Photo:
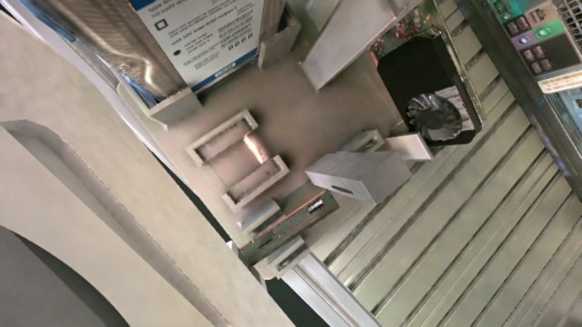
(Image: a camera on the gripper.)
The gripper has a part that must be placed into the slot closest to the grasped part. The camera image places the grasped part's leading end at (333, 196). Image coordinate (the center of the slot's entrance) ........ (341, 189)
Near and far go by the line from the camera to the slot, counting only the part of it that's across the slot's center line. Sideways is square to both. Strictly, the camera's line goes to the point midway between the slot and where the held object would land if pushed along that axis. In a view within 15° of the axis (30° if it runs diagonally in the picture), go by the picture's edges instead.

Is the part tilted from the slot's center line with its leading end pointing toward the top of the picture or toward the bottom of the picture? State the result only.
down
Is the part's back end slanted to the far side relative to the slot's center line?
yes
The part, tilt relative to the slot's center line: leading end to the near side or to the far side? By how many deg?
14 degrees to the near side
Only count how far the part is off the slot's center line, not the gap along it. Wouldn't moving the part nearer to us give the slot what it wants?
No
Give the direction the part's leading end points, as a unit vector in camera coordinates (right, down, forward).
[0.82, -0.57, -0.07]
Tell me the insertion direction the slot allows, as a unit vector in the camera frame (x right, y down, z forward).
[0.80, -0.58, 0.18]
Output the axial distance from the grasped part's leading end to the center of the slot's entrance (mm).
12.0
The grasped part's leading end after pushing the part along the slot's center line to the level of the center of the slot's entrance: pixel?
(348, 184)
